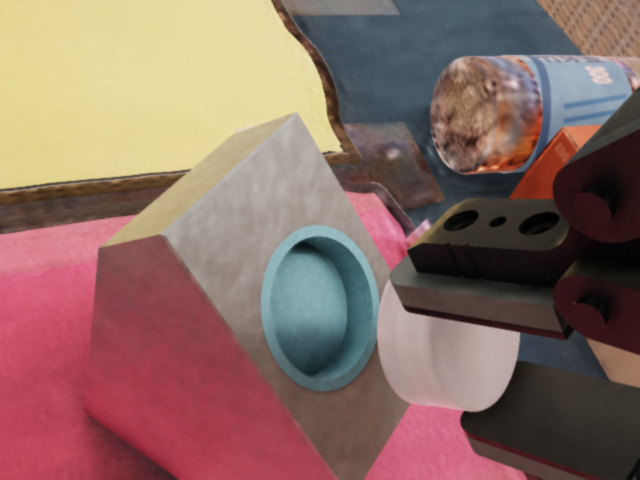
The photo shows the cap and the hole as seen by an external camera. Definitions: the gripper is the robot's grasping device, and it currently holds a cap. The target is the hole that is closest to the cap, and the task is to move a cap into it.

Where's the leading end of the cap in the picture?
(423, 327)
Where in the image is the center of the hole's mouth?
(324, 307)
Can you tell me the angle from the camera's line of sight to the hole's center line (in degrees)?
44
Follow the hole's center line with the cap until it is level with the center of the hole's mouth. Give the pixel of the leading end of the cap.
(335, 330)
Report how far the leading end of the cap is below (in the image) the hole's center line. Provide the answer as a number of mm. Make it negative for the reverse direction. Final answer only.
6
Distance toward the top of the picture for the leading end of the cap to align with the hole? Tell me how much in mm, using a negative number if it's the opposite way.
6
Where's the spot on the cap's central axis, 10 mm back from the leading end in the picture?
(463, 329)
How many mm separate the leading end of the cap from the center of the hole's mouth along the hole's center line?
27 mm
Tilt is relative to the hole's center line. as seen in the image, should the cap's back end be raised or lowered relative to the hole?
it should be raised.
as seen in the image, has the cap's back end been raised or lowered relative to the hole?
it's been lowered.
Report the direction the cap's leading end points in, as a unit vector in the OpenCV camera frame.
[-0.74, 0.02, 0.67]
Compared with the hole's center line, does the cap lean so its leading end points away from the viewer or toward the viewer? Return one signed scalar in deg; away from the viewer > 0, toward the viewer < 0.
-4
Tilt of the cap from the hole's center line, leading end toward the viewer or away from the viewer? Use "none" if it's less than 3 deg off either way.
toward
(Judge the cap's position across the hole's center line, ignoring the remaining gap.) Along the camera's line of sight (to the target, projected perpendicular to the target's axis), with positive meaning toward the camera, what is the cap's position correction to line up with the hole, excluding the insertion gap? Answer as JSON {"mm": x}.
{"mm": 3}
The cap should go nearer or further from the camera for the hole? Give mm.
Nearer, 3 mm.
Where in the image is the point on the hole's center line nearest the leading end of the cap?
(412, 300)
